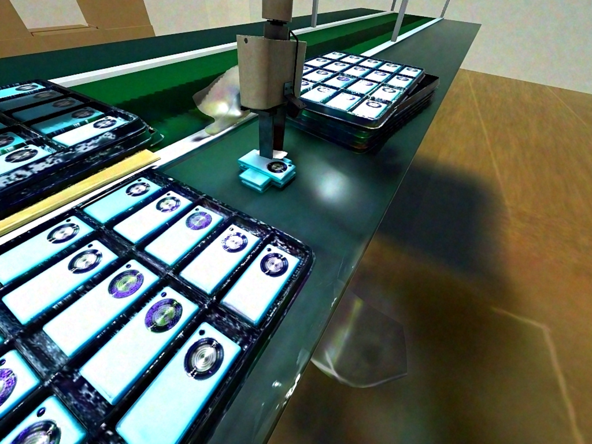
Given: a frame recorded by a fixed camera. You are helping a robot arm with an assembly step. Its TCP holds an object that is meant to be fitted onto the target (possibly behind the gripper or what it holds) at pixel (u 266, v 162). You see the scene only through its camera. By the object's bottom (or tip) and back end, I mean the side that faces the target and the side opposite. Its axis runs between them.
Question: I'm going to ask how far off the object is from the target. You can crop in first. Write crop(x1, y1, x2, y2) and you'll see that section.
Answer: crop(230, 100, 340, 210)
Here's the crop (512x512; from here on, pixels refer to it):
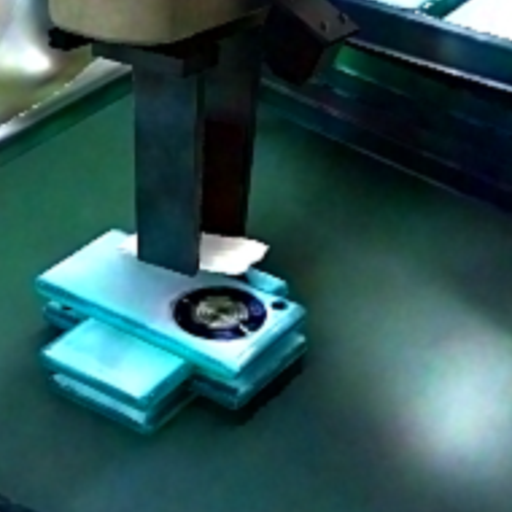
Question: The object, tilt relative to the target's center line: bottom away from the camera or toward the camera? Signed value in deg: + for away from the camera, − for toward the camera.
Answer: -11.1
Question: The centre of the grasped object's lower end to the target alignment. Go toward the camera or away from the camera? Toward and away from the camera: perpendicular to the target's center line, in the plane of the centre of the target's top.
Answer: toward
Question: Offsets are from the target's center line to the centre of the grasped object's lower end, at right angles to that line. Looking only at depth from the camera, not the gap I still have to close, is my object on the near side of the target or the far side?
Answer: It's on the far side.
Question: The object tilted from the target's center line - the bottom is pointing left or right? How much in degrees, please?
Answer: right, 1.5 deg
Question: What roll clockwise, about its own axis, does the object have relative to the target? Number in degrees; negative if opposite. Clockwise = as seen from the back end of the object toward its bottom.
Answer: -6.4
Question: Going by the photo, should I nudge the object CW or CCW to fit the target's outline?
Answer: Nudge it 6.4° CW.
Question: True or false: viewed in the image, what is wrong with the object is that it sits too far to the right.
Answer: True
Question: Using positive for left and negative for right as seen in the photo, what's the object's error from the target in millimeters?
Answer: -10.5 mm
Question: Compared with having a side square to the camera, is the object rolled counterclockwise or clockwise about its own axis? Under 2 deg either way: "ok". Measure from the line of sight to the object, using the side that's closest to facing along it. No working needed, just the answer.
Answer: clockwise
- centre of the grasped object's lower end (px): (193, 253)
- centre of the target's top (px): (170, 291)
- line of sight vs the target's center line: 56.8 deg
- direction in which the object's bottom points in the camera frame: [-0.01, 0.80, 0.60]
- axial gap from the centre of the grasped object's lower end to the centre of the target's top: 11.0 mm
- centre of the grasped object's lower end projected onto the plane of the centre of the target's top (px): (194, 275)
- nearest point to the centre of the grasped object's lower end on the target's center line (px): (169, 268)
